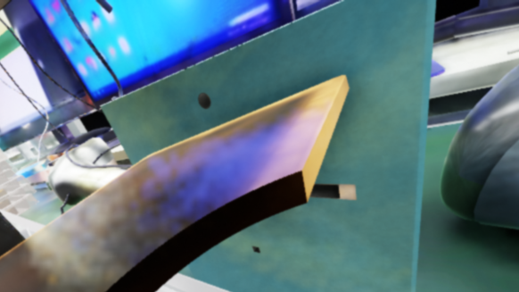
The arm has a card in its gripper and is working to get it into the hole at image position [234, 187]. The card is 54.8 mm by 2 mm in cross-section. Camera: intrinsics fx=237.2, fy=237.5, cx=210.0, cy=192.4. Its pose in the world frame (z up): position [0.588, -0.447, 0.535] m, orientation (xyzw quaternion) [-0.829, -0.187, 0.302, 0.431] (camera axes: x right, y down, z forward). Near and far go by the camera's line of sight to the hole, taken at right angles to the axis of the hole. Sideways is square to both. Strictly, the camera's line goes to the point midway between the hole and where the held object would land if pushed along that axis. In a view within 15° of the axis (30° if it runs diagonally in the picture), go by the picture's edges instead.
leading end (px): (217, 131)
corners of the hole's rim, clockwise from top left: (171, 180), (338, 184), (340, 198), (175, 188)
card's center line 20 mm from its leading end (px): (165, 174)
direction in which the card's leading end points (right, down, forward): [0.49, -0.56, 0.67]
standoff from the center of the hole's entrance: 4.9 mm
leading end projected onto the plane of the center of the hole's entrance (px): (228, 123)
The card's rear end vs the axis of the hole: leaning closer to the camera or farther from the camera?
closer
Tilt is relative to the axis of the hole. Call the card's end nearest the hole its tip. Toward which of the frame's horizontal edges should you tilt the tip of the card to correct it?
Toward the bottom edge
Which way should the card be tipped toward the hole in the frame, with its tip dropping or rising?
dropping
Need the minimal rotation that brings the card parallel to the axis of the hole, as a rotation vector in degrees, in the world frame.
[0, 0, -6]
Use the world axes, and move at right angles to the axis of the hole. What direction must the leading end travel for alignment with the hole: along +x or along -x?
-x
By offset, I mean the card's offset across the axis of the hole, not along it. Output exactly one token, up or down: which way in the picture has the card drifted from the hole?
up
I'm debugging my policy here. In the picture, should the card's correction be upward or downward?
Downward
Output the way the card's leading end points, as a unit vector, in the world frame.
[-0.11, 0.99, 0.00]
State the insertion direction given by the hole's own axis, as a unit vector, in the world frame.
[0.00, 1.00, 0.00]
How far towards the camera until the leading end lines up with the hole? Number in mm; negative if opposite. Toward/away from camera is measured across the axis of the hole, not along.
-14.1
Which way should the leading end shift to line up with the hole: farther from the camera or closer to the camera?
farther
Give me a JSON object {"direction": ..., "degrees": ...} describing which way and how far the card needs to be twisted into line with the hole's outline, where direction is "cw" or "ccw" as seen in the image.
{"direction": "cw", "degrees": 9}
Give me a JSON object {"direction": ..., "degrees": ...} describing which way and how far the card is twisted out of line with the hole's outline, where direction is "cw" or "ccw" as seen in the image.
{"direction": "ccw", "degrees": 9}
